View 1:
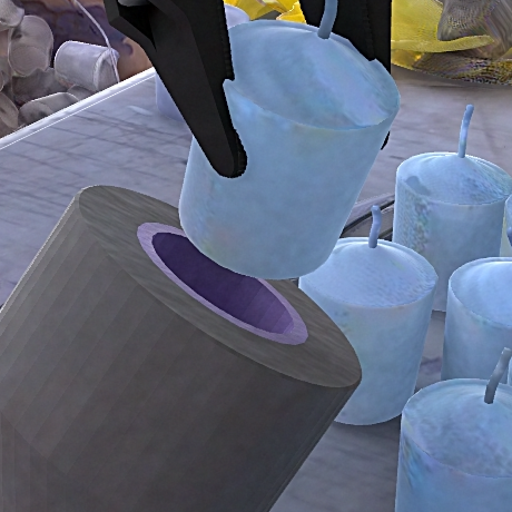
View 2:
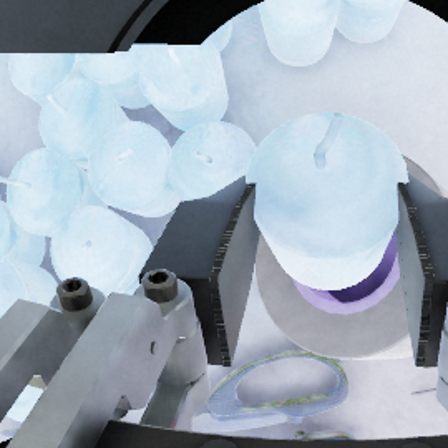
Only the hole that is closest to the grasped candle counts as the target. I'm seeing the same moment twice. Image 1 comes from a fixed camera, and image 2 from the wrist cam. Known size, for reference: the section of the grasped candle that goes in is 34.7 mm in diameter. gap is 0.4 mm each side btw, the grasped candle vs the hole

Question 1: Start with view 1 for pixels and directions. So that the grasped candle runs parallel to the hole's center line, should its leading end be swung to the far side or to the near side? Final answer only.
near side

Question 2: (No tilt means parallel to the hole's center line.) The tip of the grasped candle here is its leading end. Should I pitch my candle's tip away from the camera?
No.

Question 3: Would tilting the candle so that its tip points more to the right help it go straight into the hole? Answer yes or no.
no
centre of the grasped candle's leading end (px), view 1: [255, 229]
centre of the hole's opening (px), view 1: [223, 282]
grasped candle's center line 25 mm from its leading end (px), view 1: [286, 135]
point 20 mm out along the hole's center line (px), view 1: [276, 205]
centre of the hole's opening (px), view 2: [344, 248]
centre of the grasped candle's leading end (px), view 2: [329, 238]
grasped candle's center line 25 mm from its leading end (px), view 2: [327, 205]
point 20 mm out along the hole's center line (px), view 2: [313, 235]
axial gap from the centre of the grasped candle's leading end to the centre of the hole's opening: 13.6 mm
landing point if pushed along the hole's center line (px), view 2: [349, 247]
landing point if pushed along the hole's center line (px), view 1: [219, 281]

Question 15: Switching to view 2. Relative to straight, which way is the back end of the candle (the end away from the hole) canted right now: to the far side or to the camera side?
Camera side

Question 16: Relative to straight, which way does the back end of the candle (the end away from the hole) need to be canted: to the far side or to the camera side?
Far side
